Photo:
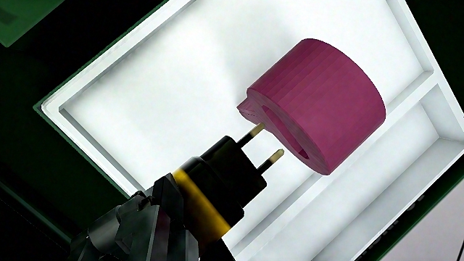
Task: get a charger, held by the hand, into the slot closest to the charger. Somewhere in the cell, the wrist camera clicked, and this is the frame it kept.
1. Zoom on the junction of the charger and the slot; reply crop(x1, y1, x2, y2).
crop(150, 50, 360, 260)
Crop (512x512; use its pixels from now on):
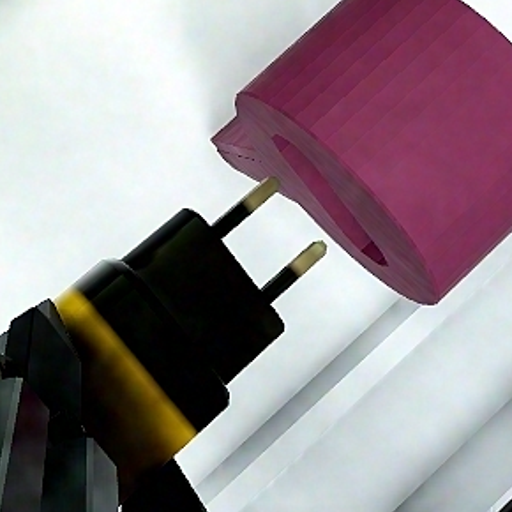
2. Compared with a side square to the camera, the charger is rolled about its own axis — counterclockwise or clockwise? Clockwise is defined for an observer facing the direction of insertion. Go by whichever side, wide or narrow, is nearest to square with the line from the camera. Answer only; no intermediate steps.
clockwise
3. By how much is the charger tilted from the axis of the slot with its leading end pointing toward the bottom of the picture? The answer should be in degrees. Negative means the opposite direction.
1.4
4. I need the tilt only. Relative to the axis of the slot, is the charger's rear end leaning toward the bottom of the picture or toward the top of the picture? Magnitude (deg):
up, 1.4°
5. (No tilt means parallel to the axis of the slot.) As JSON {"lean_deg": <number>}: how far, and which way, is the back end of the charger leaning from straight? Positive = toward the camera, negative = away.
{"lean_deg": 7.1}
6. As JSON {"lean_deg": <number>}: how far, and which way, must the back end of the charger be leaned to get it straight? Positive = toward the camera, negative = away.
{"lean_deg": -7.1}
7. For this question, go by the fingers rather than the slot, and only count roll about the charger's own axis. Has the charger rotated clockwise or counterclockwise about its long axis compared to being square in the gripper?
counterclockwise
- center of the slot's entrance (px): (329, 201)
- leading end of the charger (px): (300, 212)
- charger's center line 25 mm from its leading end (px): (215, 286)
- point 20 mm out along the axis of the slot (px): (263, 263)
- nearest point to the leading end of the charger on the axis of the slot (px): (309, 221)
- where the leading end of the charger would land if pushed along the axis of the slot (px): (321, 192)
